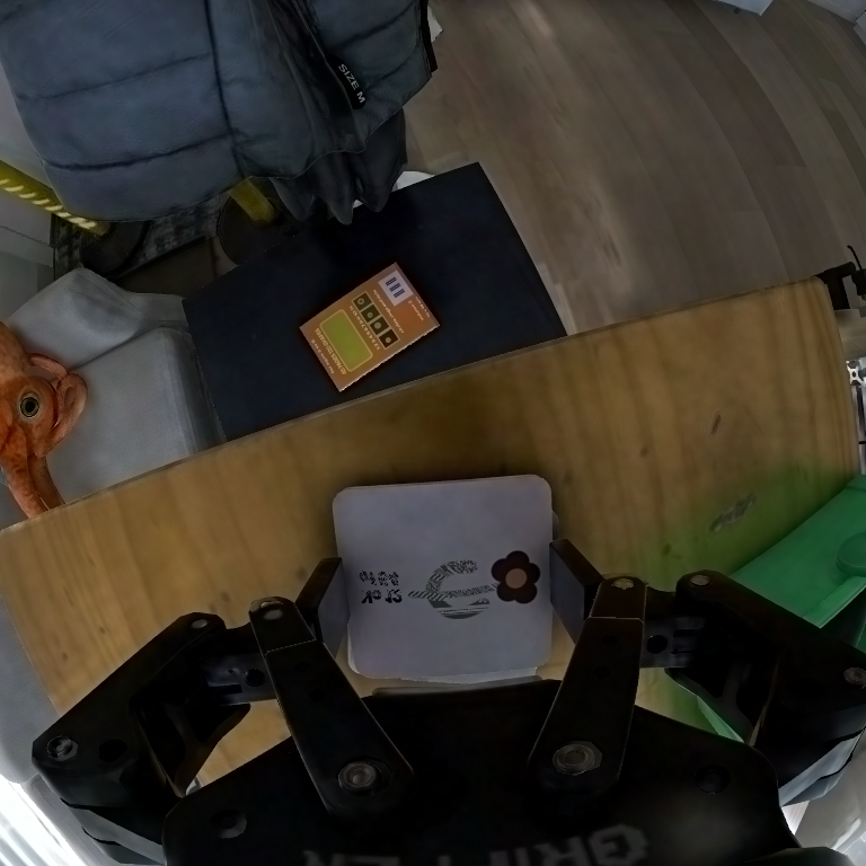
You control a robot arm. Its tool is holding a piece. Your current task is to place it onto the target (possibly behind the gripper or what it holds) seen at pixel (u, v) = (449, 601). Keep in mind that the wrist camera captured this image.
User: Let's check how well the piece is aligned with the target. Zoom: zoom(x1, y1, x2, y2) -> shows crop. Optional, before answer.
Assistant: zoom(260, 370, 640, 750)
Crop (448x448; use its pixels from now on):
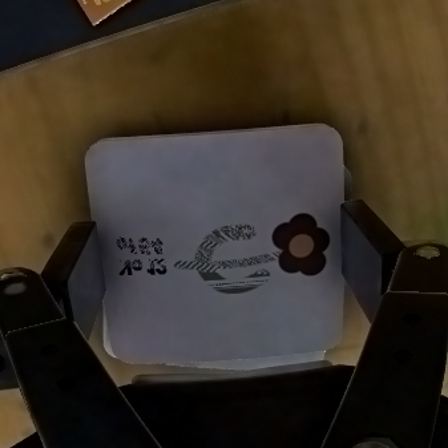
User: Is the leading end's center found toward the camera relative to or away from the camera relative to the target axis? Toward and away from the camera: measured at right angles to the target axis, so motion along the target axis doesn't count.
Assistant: Toward
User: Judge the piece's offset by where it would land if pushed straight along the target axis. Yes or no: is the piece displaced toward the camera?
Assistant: Yes
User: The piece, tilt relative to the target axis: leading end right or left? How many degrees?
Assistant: Left, 0.8°
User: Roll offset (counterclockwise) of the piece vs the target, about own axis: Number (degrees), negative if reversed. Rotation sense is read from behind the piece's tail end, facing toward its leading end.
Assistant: 9.1
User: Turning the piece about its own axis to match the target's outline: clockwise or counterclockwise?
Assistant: Clockwise
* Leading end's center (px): [220, 252]
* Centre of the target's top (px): [222, 273]
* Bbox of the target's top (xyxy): [100, 144, 358, 372]
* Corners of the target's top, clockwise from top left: [107, 144], [358, 164], [320, 372], [100, 356]
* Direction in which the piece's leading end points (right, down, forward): [0.01, -0.05, 1.00]
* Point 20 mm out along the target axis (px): [223, 305]
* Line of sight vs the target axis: 25.1°
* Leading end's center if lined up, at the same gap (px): [222, 276]
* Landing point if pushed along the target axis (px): [220, 249]
